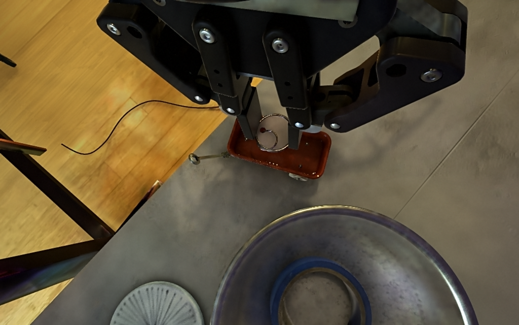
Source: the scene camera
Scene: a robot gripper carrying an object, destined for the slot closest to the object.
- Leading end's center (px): (273, 133)
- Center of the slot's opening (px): (278, 143)
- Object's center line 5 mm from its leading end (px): (273, 130)
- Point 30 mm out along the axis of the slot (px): (278, 135)
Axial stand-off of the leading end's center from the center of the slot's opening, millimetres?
Unclear from nearly end-on: about 46 to 70 mm. A side view would settle it.
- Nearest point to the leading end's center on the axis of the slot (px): (279, 124)
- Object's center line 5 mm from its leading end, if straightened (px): (273, 131)
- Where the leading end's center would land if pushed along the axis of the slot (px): (274, 150)
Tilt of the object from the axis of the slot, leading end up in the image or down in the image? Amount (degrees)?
Unclear from this view: somewhere between 10 degrees up and 20 degrees down. I'd look again from closer, or from another side.
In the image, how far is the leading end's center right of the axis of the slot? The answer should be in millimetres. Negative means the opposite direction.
-4.4
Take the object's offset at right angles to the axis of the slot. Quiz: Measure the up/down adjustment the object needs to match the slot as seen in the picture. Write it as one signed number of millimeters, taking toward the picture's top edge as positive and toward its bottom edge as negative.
+7.1 mm
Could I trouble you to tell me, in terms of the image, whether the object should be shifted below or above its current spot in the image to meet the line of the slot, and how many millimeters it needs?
Above, 7.1 mm
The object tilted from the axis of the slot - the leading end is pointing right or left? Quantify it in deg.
Hard to tell from this view: somewhere between 7 degrees left and 23 degrees right. I'd look again from closer, or from another side.
